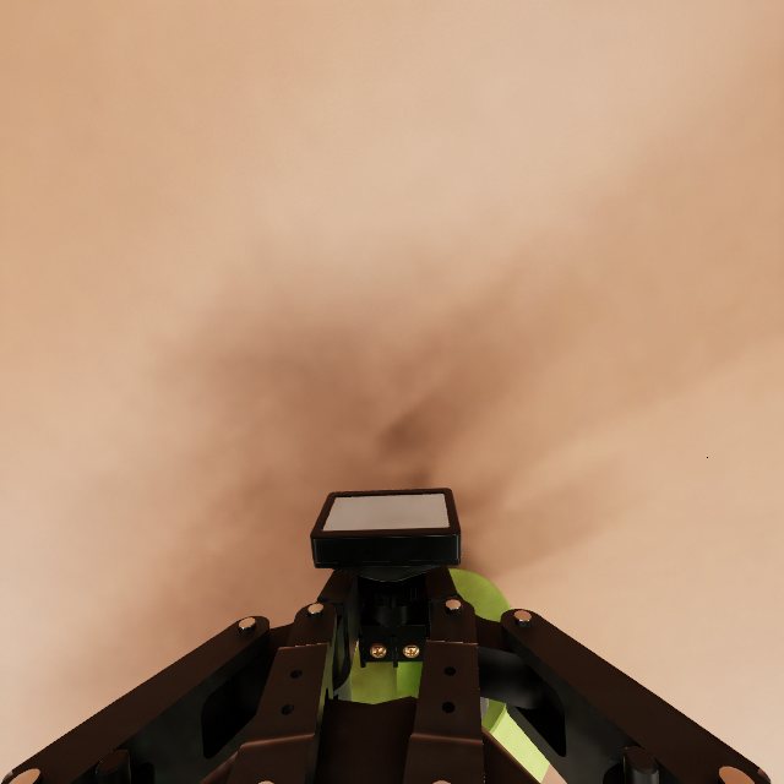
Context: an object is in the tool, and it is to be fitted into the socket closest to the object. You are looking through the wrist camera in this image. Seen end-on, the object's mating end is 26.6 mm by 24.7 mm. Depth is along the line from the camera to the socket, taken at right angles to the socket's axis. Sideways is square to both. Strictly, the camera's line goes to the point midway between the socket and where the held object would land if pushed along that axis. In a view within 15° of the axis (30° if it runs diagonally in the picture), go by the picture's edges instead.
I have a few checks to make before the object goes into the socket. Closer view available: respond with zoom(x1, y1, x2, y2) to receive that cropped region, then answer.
zoom(200, 420, 540, 760)
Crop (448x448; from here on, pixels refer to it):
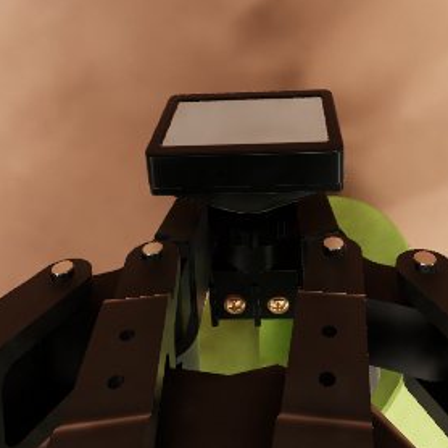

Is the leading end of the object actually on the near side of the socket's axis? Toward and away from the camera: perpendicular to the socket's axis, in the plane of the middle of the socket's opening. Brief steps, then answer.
Leading end at (259, 292), socket at (299, 304)
Gap along the axis ≈ 9.5 mm
Pushed straight in, it lands at (274, 311)
Its miss has a component of 15.1 px to the far side
Scale that way ≈ 2.71 px/mm
Offset = 15.1 / 2.71 = 5.6 mm
Final answer: No

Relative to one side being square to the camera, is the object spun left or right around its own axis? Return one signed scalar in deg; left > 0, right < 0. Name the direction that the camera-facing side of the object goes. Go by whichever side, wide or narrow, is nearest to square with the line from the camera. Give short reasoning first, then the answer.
Across its leading end, its midline runs from (216, 292) to (302, 292)
Square to the camera, that would run from (216, 296) to (302, 288)
So it's rolled about 6° left
Final answer: 6

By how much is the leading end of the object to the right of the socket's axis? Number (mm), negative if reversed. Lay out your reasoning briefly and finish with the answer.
Leading end at (259, 292), socket at (299, 304)
Gap along the axis ≈ 9.5 mm
Pushed straight in, it lands at (274, 311)
Its miss has a component of 24.0 px left
Scale that way ≈ 3.51 px/mm
Offset = 24.0 / 3.51 = 6.8 mm
Final answer: -6.8

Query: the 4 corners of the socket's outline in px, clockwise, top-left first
(258, 279), (334, 248), (349, 335), (259, 368)

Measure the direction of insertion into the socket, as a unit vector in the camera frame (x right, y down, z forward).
[0.50, 0.81, 0.30]

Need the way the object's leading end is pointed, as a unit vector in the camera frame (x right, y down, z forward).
[0.06, 0.98, 0.21]

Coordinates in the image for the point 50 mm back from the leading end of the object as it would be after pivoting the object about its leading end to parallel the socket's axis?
(170, 182)

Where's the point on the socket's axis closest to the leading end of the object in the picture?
(284, 285)

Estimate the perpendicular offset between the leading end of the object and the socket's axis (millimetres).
8.8 mm
